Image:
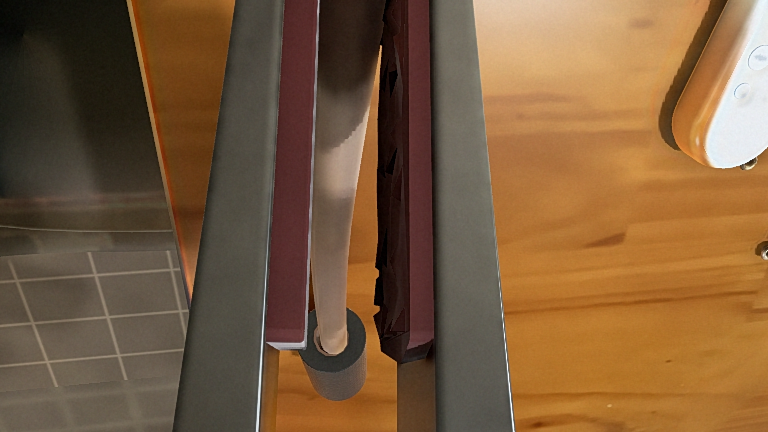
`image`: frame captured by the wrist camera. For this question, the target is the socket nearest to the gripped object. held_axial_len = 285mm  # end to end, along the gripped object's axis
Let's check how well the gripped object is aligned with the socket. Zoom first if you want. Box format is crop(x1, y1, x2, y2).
crop(260, 292, 400, 432)
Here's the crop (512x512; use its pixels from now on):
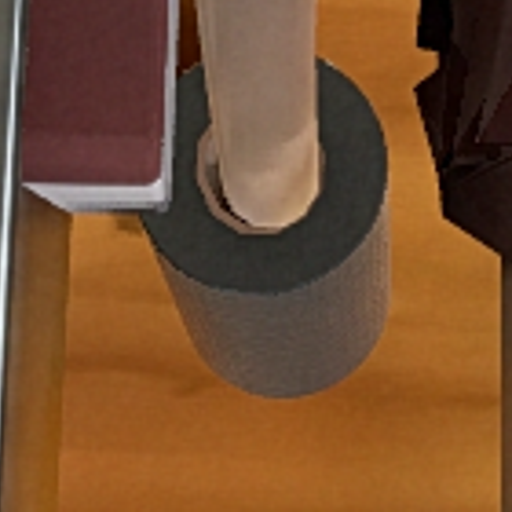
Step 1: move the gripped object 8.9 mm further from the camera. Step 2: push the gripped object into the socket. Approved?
Yes. It's already straight, so go ahead.
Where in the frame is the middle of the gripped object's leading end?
(270, 179)
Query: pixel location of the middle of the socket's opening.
(260, 165)
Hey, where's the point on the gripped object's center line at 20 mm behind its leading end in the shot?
(266, 116)
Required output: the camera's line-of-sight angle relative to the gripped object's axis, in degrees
15°
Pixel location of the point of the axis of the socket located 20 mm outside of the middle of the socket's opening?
(247, 104)
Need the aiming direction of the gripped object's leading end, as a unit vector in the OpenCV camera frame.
[-0.06, 0.45, 0.89]
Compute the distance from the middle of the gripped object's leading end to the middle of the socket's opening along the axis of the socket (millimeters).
24.7 mm
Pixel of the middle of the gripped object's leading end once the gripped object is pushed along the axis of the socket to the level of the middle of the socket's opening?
(283, 248)
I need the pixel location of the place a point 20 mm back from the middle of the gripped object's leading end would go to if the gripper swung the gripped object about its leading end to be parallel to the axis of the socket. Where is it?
(256, 110)
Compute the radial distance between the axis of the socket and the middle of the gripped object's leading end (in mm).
9.0 mm
